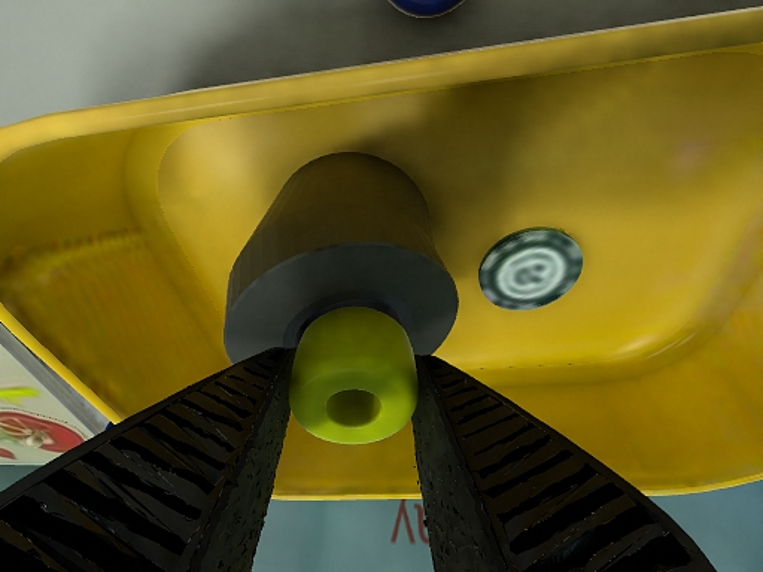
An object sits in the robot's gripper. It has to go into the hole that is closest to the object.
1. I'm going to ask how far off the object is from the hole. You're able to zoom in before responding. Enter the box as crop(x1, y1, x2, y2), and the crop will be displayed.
crop(130, 190, 420, 480)
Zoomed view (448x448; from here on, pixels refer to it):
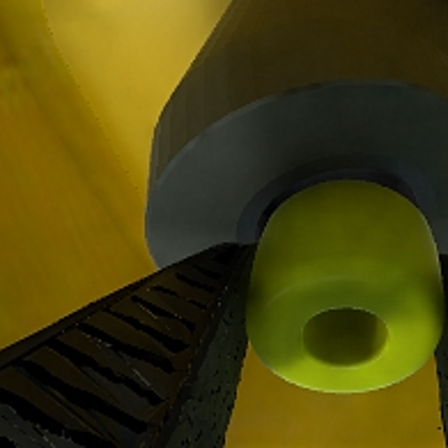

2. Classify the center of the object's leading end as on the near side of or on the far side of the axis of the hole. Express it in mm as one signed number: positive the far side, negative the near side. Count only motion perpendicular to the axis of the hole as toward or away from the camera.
-7

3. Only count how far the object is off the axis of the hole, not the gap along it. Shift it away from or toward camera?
Away

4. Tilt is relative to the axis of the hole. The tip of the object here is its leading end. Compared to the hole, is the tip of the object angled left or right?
Right.

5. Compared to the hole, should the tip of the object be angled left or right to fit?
Left.

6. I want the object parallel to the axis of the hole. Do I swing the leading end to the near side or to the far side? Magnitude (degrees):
near side, 13°

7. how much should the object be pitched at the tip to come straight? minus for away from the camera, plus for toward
+13°

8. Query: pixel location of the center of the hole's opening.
(340, 227)

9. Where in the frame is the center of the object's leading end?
(348, 240)

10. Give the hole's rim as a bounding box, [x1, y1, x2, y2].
[255, 168, 419, 275]

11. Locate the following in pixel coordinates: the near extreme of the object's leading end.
(336, 174)

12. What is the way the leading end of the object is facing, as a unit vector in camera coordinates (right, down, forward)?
[-0.04, -0.54, 0.84]

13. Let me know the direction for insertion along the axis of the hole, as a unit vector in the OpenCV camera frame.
[-0.25, -0.68, 0.69]

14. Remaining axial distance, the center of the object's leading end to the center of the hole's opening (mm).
8 mm

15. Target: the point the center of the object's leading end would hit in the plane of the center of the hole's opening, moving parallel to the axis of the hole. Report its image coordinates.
(339, 203)
